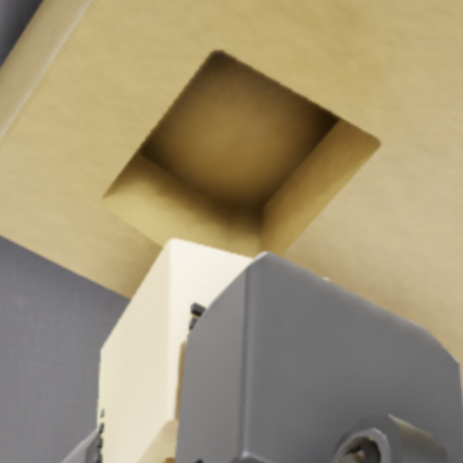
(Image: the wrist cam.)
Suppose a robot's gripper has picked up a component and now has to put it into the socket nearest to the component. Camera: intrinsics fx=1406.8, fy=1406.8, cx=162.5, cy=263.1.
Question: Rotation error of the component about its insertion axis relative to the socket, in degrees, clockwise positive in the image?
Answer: -9
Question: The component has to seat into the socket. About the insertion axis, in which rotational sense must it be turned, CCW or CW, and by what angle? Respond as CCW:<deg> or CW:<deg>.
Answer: CW:9
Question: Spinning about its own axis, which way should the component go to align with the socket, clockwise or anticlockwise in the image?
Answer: It should go clockwise.
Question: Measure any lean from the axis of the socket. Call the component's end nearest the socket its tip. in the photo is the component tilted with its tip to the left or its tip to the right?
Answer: left
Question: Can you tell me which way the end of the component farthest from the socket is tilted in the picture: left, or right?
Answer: Right
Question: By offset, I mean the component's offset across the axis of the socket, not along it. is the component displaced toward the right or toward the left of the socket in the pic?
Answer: toward the left
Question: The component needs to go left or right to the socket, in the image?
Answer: Right
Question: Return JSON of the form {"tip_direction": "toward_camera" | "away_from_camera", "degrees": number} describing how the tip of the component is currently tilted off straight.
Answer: {"tip_direction": "toward_camera", "degrees": 9}
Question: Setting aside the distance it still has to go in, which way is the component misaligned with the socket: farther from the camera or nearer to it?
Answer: Farther
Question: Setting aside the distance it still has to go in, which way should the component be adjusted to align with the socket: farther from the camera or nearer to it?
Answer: Nearer
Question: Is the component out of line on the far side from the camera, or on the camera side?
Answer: On the far side from the camera, 8.7 mm.
